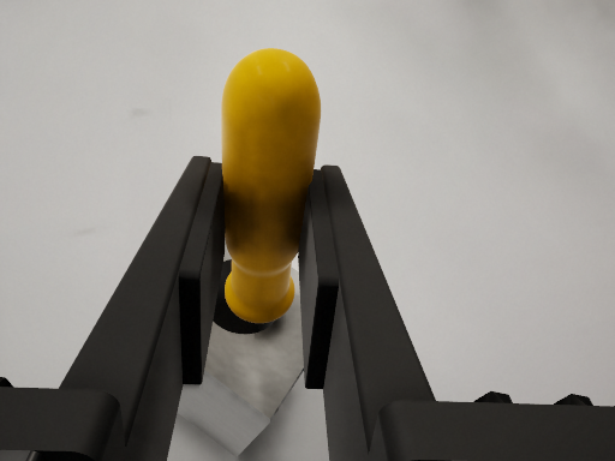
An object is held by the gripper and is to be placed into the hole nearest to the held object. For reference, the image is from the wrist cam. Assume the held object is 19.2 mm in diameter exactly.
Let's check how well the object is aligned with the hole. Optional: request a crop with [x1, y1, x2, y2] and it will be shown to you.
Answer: [160, 90, 460, 390]
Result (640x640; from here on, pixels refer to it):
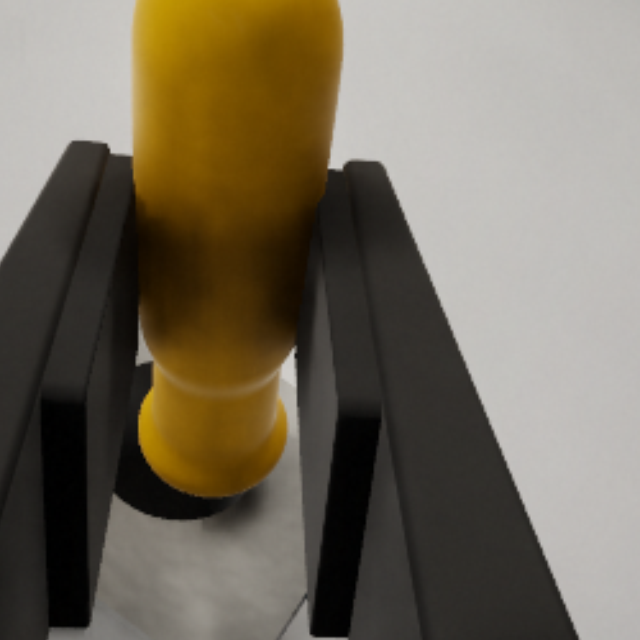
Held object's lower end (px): [213, 434]
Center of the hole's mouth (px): [177, 436]
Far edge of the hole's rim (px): [209, 368]
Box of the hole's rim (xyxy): [88, 359, 263, 520]
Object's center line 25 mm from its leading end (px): [220, 325]
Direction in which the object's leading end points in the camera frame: [-0.11, 0.59, 0.80]
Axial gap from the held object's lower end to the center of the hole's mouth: 2 mm
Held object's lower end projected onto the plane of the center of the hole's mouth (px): [209, 442]
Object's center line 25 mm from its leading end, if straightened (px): [260, 338]

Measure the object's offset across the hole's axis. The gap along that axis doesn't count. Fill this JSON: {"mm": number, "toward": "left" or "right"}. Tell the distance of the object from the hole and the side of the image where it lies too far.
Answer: {"mm": 4, "toward": "right"}

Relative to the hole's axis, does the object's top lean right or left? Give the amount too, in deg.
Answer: 11° left

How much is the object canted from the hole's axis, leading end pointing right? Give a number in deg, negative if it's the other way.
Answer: 11
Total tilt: 11°
